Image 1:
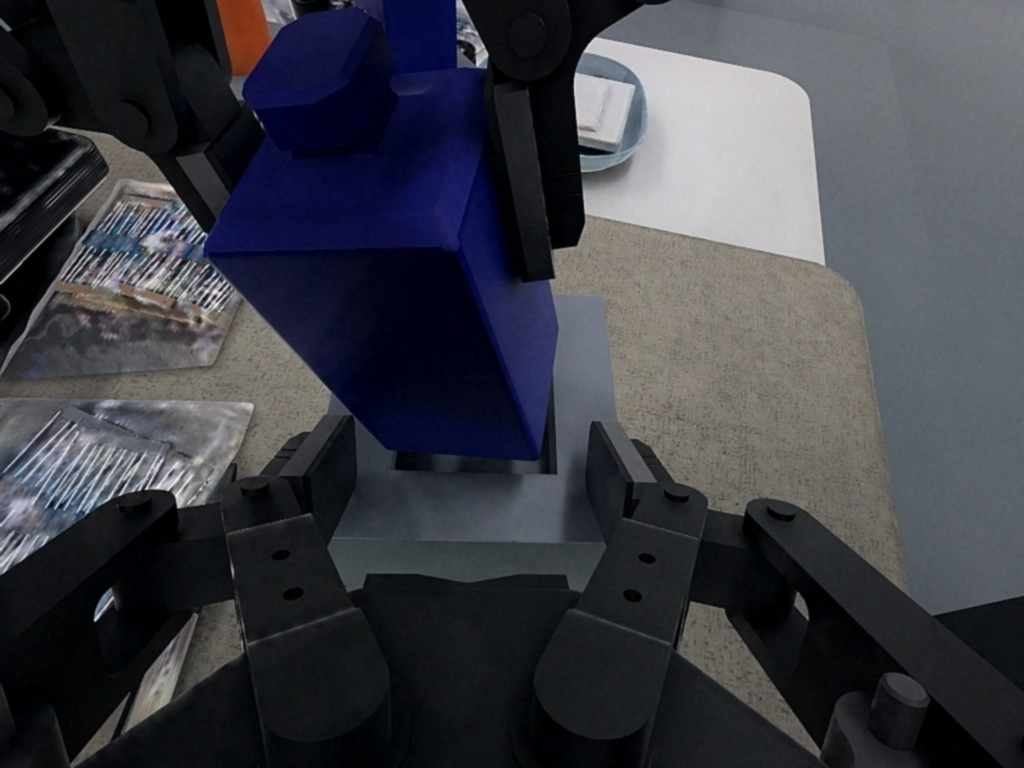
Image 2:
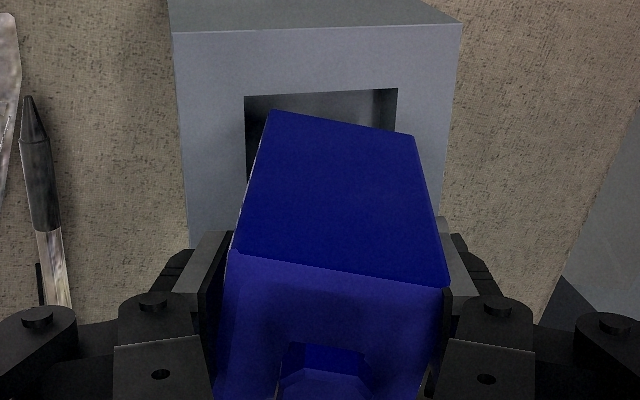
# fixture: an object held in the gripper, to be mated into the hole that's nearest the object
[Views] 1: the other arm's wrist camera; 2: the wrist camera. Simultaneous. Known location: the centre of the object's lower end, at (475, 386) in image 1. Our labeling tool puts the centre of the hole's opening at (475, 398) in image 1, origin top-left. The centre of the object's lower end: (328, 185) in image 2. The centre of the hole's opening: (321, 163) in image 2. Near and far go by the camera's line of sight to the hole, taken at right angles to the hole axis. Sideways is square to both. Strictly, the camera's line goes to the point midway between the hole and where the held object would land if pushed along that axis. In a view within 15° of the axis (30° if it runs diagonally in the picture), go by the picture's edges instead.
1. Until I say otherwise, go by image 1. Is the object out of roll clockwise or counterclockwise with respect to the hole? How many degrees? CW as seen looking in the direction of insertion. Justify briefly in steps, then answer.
Across its leading end, its midline runs from (404, 383) to (550, 389)
Matched to the hole, that would run from (402, 393) to (551, 378)
So it's rolled about 9° clockwise
Answer: 9 degrees clockwise
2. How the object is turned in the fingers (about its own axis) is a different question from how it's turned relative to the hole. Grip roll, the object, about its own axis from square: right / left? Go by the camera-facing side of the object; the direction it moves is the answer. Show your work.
Across its leading end, its midline runs from (404, 383) to (550, 389)
Square in the fingers, that would run from (402, 395) to (551, 377)
So it's rolled about 11° left
Answer: Left
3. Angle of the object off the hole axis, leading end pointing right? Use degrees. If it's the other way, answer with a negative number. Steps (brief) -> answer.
Leading end at (475, 386)
50 mm back along its center line: (416, 267)
If it were straight, that would be at (478, 263)
The difference has a component of 62.6 px left
At about 4.74 px/mm, that's 62.6 / 4.74 = 13.2 mm
Its rear end leans asin(13.2 / 50) = 15° that way, so its leading end points right
Answer: +15
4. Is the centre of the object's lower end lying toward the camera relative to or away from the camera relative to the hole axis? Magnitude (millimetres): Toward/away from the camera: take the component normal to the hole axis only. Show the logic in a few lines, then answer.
Image 1: leading end at (475, 386), hole at (475, 398)
Image 2: leading end at (328, 185), hole at (321, 163)
Let g be the gap along the axis, d the offset away from image 1's camera, and s the offset to the right in image 1
s ≈ -0.2 mm
In image 1 it looks 3.5 mm out along the axis: 0.5 g + 0.87 d = 3.5
In image 2 it looks 7.2 mm out along the axis: 0.48 g - 0.78 d + 0.4 s = 7.2
Solving: g = 11.2 mm, d = -2.4 mm
Answer: 2.4 mm toward
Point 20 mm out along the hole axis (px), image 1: (476, 362)
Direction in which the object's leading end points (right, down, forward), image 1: [0.19, 0.51, 0.84]
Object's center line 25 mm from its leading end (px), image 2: (327, 226)
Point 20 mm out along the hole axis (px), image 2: (336, 191)
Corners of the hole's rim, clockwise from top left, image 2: (242, 95), (398, 86), (387, 221), (247, 236)
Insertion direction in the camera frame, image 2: [-0.23, -0.46, 0.86]
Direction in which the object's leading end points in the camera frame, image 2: [0.03, -0.47, 0.88]
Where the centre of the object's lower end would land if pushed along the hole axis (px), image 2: (320, 170)
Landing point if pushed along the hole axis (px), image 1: (474, 405)
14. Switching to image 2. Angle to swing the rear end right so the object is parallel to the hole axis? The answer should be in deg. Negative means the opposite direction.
+14
